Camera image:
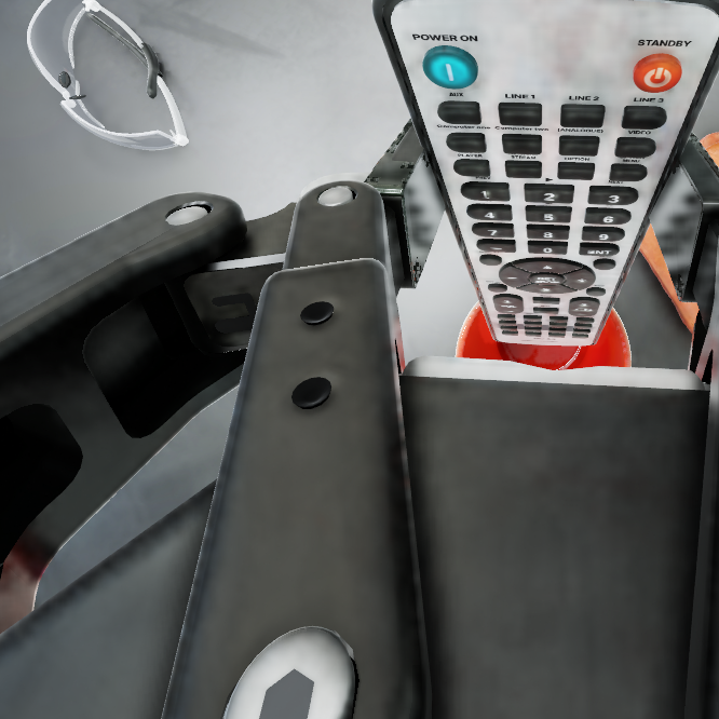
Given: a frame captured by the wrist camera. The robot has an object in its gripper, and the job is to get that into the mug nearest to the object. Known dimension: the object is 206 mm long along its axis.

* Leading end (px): (545, 326)
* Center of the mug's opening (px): (543, 360)
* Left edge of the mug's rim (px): (461, 360)
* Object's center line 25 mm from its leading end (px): (545, 313)
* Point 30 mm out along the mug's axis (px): (543, 374)
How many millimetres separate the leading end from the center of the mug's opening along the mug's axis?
Hard to tell when looking along the axis: roughly 3 to 31 mm. A look from the side would settle it.
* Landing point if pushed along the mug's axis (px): (545, 325)
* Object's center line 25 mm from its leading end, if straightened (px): (545, 334)
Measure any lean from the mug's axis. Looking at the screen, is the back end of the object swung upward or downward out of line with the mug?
upward
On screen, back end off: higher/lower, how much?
Higher, 21°
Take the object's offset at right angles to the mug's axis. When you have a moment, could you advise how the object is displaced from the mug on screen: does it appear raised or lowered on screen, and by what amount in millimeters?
Raised, 18 mm
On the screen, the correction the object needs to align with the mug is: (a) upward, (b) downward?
(b) downward
